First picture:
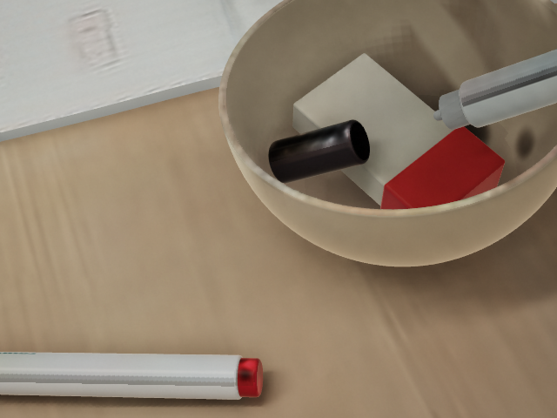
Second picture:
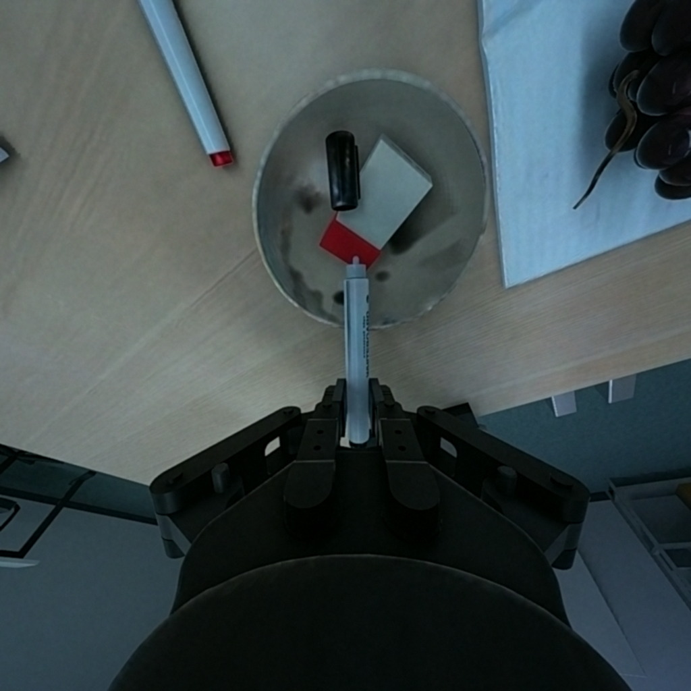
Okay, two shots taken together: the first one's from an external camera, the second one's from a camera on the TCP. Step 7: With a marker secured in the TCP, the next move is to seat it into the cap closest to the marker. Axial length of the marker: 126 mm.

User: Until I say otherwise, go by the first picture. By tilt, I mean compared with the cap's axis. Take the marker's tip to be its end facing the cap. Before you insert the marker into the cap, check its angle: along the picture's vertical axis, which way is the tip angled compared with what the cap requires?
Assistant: Down
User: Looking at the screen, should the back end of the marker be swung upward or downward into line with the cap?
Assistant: downward
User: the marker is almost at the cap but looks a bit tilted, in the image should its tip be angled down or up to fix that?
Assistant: its tip should be angled up.
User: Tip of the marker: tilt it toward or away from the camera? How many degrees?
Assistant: Toward, 7°
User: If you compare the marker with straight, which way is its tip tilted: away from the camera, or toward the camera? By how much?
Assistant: Away from the camera, 7 degrees
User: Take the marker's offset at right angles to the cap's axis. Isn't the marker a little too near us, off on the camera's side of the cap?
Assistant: No
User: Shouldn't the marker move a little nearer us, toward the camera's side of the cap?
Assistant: Yes
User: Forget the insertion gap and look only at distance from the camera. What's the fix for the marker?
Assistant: Move it toward the camera.
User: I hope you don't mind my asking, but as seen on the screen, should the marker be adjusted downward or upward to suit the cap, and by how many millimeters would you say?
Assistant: Downward, 1 mm
